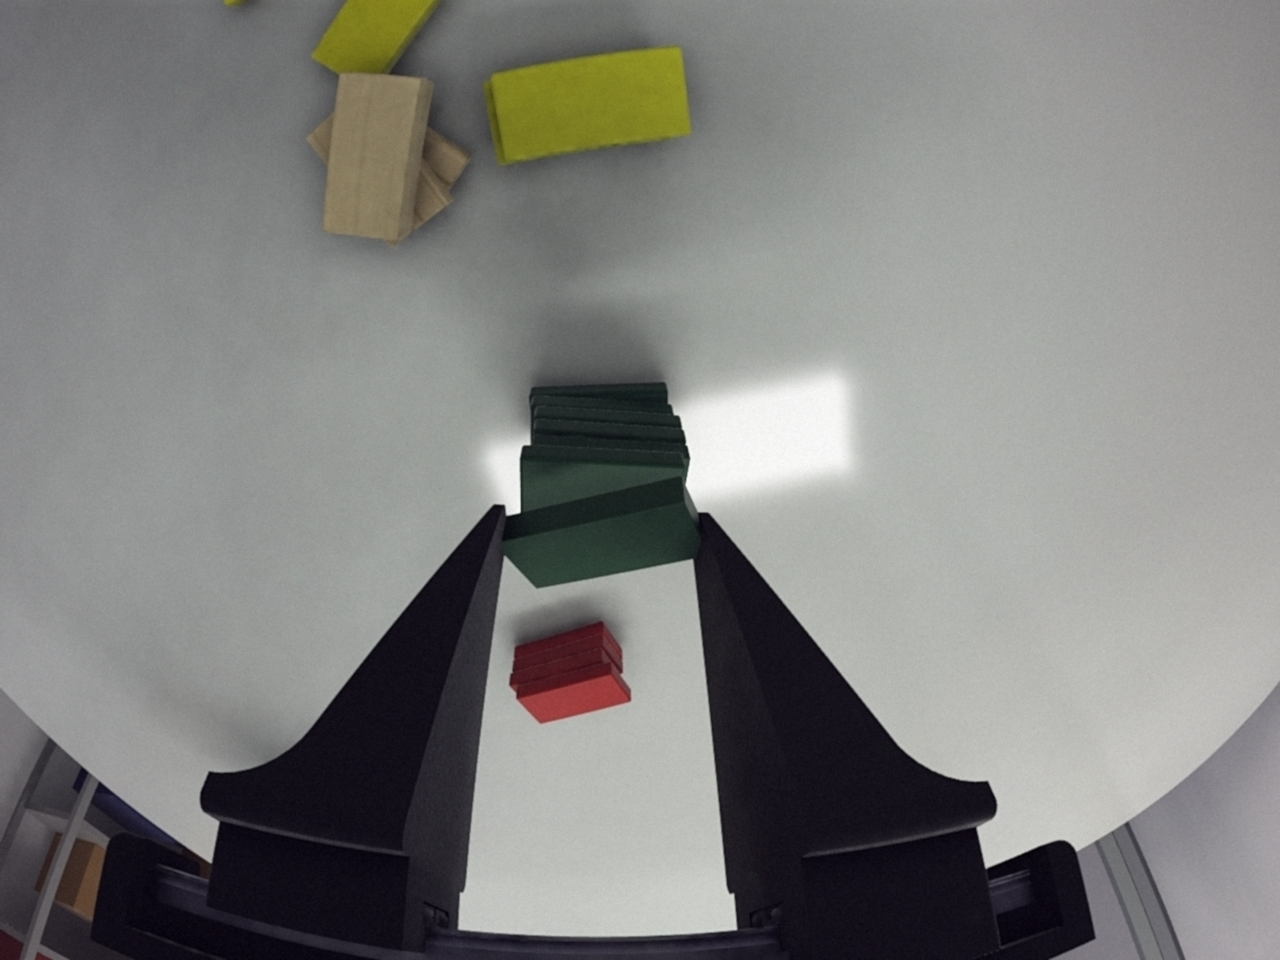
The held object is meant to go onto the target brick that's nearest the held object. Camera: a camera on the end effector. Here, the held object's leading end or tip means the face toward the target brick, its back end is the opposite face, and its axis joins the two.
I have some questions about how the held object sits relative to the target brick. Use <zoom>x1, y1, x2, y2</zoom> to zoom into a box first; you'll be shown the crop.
<zoom>440, 340, 750, 650</zoom>
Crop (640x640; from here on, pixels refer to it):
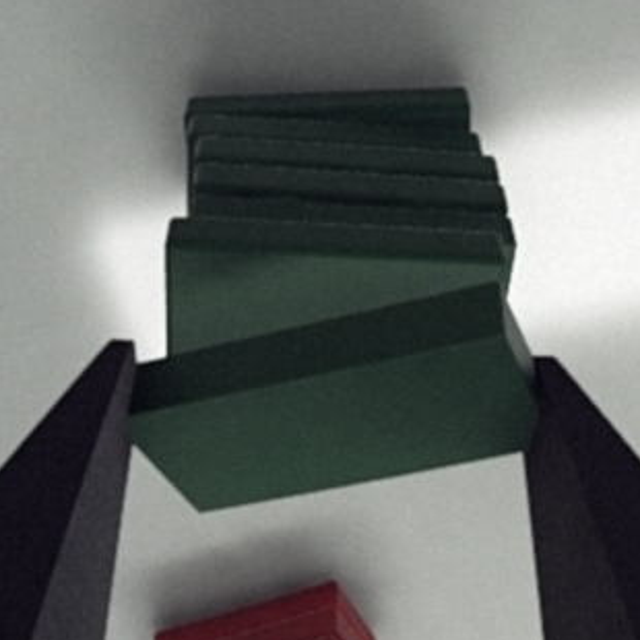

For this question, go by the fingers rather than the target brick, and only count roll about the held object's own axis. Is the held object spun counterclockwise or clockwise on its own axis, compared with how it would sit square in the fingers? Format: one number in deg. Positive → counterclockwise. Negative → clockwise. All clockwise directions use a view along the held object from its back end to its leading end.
24

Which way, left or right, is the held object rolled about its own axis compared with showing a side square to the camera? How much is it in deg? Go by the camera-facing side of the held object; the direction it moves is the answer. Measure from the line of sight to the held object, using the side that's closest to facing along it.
21 degrees left

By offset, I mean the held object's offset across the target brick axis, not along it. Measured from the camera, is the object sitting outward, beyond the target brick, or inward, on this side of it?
Inward

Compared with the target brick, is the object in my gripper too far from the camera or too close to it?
It's too close to the camera.

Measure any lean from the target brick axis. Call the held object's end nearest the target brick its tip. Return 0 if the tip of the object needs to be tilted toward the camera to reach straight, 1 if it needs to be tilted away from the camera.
1

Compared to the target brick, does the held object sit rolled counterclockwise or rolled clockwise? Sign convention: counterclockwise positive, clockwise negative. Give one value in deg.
25

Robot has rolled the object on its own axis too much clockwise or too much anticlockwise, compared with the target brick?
anticlockwise

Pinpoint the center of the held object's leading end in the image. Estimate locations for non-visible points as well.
(335, 380)

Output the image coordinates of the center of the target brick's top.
(331, 322)

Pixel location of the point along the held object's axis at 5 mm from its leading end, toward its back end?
(335, 419)

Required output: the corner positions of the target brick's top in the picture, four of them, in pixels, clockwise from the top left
(160, 241), (510, 259), (487, 396), (163, 381)

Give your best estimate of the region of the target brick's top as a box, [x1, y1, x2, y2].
[160, 241, 510, 396]

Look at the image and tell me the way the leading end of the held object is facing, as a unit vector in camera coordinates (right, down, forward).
[-0.03, -0.78, 0.63]

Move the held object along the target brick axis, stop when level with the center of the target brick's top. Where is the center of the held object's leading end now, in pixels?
(334, 261)

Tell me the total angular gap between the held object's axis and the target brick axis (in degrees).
16
